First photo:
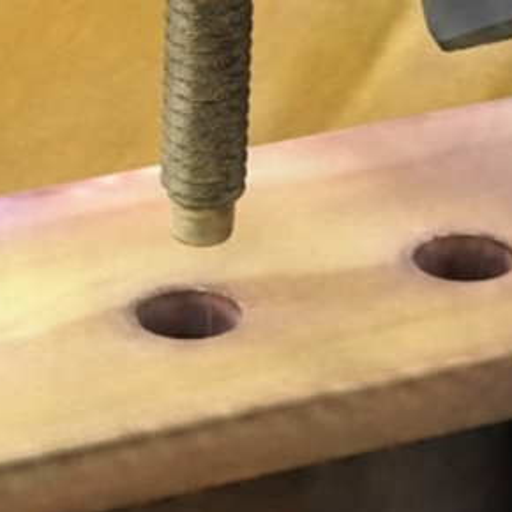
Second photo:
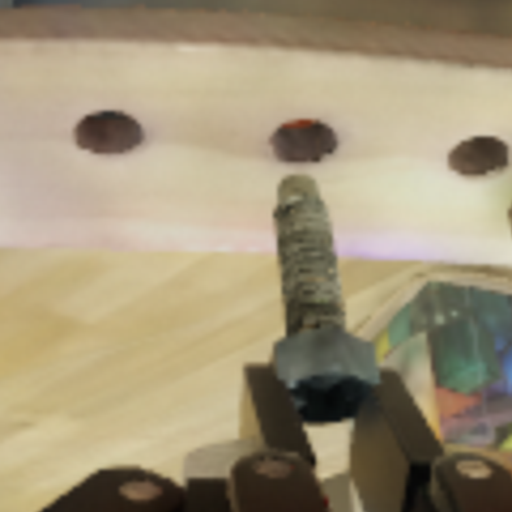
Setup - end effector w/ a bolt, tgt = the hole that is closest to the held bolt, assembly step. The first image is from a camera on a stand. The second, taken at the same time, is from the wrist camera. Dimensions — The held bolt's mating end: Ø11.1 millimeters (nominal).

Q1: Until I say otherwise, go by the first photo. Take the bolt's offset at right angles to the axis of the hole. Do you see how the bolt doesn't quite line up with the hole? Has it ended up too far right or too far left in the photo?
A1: It's ended up too far right.
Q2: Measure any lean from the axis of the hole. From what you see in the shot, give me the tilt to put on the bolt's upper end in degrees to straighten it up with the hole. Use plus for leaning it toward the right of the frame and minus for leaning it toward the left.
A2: -2.3°
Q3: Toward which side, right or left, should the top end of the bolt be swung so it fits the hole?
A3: left
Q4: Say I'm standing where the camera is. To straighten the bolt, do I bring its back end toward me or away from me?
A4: Away
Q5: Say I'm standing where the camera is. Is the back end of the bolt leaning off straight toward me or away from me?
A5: Toward
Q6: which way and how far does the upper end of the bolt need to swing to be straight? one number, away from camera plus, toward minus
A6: +4.5°
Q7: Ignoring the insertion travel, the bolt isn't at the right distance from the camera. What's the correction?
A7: Bring it closer to the camera.
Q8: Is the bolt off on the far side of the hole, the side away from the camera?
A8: Yes
